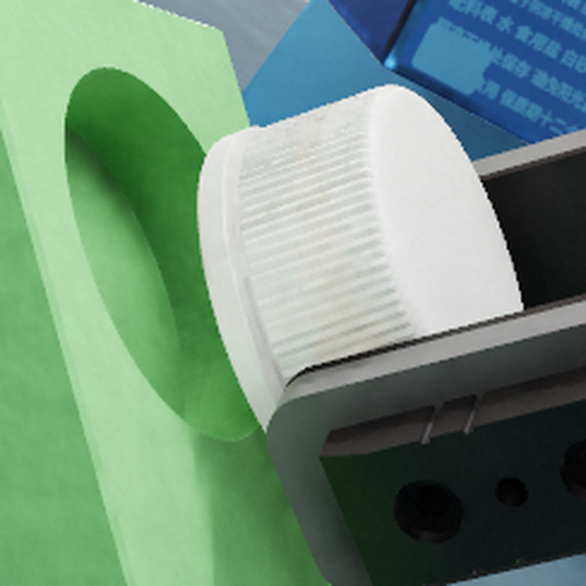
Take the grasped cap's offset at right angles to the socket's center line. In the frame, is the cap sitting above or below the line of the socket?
Below

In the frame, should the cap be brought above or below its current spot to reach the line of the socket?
Above

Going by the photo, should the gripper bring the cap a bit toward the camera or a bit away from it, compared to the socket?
A bit toward the camera, 8.7 mm.

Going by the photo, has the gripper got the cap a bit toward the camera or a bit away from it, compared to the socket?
A bit away from the camera, 8.7 mm.

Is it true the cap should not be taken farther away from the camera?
Yes

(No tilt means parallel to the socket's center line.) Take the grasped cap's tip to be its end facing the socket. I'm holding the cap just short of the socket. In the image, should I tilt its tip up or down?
Down

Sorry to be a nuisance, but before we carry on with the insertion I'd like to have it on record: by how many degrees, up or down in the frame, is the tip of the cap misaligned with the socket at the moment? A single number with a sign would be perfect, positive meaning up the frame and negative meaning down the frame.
+2°

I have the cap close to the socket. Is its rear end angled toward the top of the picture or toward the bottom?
Bottom
